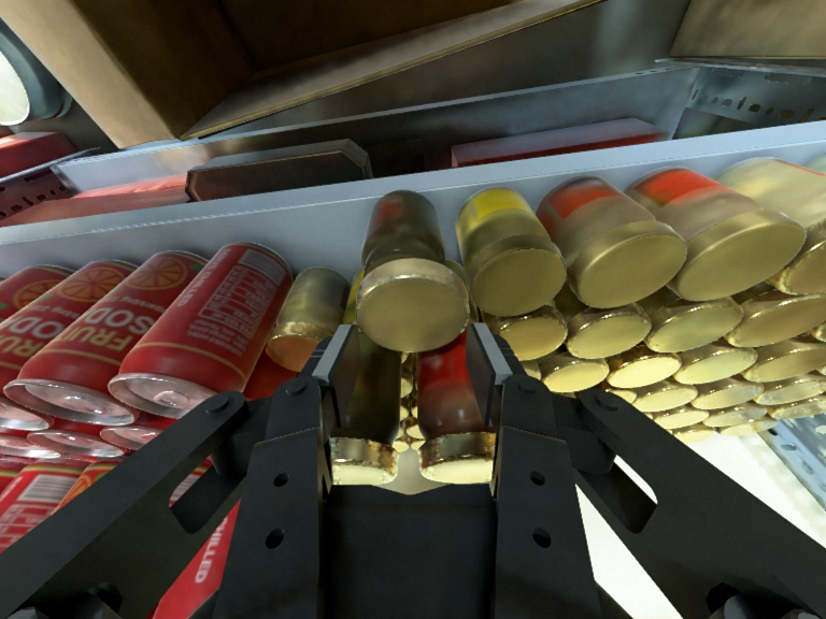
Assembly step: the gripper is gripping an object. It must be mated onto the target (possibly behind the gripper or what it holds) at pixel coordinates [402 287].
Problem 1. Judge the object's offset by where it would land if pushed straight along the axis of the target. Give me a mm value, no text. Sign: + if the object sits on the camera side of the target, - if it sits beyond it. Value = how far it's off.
9.8

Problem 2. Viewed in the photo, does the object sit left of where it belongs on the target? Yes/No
No

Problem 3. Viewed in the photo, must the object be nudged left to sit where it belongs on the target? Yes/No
Yes

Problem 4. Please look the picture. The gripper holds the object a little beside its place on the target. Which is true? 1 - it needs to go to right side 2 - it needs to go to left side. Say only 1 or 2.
2
